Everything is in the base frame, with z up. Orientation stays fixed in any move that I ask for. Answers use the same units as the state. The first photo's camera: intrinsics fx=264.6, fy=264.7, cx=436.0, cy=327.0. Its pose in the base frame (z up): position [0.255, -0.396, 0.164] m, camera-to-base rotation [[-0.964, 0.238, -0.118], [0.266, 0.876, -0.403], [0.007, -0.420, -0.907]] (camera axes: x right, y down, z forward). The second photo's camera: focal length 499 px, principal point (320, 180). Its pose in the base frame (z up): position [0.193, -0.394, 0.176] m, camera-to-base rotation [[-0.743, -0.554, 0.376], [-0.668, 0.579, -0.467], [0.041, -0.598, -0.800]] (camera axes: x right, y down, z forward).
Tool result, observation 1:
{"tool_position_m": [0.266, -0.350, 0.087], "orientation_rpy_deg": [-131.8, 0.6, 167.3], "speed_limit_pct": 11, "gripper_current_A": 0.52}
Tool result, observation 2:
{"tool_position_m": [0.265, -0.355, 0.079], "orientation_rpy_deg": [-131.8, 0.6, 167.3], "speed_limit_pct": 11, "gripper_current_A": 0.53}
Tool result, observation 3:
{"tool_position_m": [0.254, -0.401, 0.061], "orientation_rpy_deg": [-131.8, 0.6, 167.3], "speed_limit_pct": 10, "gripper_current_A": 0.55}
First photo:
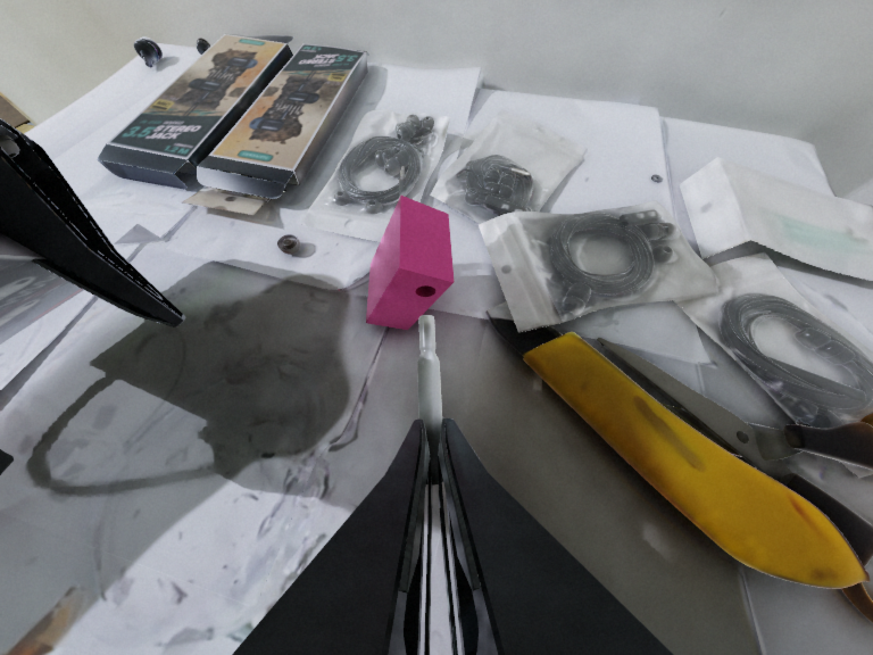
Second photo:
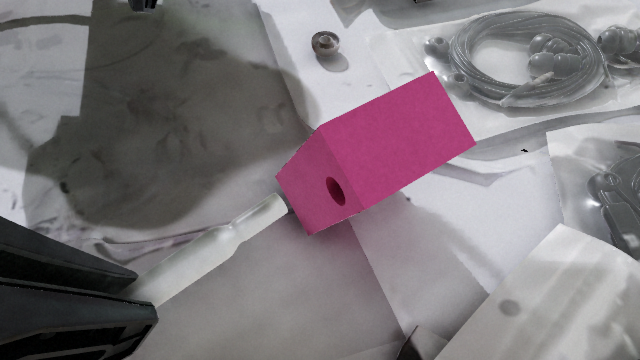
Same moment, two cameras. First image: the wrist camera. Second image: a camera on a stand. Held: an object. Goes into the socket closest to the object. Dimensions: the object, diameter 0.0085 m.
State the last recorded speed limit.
10%
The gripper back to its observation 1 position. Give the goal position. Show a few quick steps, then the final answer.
Now at [0.254, -0.401, 0.061]
Move by [0.012, 0.051, 0.026]
x: 0.254 + 0.012 = 0.266
y: -0.401 + 0.051 = -0.350
z: 0.061 + 0.026 = 0.087
=> [0.266, -0.350, 0.087]
